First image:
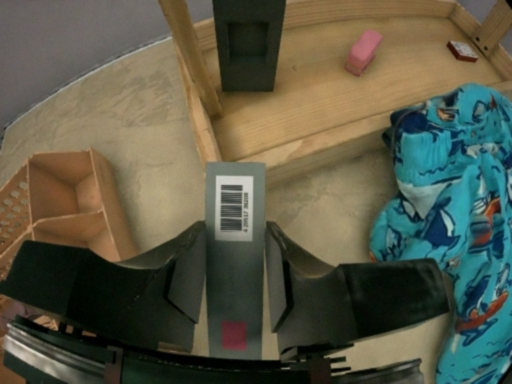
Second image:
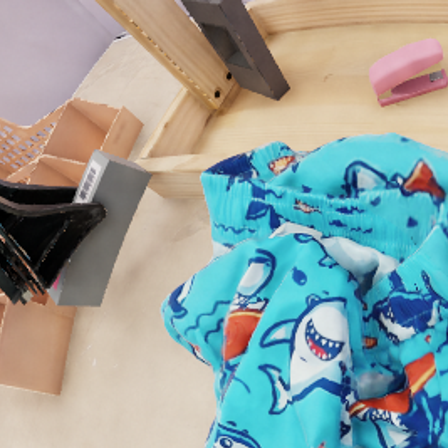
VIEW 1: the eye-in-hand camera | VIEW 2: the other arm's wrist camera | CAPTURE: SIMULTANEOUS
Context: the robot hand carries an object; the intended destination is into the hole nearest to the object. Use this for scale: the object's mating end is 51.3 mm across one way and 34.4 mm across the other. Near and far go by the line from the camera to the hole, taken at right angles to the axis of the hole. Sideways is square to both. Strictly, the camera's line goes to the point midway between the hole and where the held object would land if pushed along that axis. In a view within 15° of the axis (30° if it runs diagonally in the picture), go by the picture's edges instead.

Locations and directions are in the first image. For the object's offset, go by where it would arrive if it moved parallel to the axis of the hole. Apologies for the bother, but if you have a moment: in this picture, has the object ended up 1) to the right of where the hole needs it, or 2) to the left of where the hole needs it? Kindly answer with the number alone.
2

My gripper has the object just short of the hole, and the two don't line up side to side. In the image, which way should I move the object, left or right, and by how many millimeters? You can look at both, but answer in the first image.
Right, 5.0 mm

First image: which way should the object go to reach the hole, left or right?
right

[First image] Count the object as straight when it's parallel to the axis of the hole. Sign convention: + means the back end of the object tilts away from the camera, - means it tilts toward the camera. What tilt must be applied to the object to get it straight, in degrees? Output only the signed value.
-13.6

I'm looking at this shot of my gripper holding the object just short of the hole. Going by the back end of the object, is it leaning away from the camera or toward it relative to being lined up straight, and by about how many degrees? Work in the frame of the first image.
Away from the camera, 13.6°

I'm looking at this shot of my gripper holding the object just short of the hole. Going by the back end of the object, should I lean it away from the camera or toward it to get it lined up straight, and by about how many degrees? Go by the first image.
Toward the camera, 13.6°
